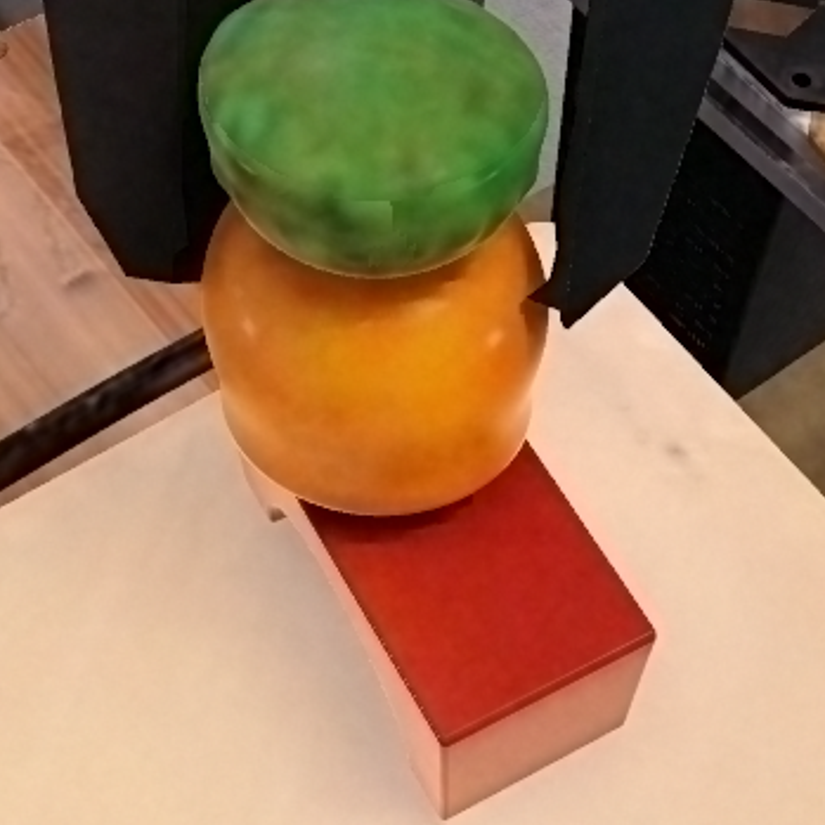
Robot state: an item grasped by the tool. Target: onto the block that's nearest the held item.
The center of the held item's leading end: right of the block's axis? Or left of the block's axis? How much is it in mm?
Left, 5.0 mm
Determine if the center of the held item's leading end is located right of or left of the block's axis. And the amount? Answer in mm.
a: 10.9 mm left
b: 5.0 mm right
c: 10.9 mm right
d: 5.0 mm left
d
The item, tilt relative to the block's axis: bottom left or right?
Left
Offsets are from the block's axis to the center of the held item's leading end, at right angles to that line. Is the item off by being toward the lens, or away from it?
Away from the lens, 10.8 mm.
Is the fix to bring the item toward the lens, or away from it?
Toward the lens, 10.8 mm.
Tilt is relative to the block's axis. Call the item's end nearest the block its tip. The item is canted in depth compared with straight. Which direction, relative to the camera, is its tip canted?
Toward the camera
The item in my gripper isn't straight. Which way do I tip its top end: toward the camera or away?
Toward the camera.
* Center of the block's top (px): (427, 486)
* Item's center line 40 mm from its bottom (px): (373, 103)
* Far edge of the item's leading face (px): (374, 284)
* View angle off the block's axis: 33 deg
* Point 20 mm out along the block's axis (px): (424, 382)
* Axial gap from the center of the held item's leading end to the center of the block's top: 3.5 mm
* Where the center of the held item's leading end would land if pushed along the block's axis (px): (381, 412)
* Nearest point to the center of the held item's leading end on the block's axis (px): (427, 469)
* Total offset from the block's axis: 11.9 mm
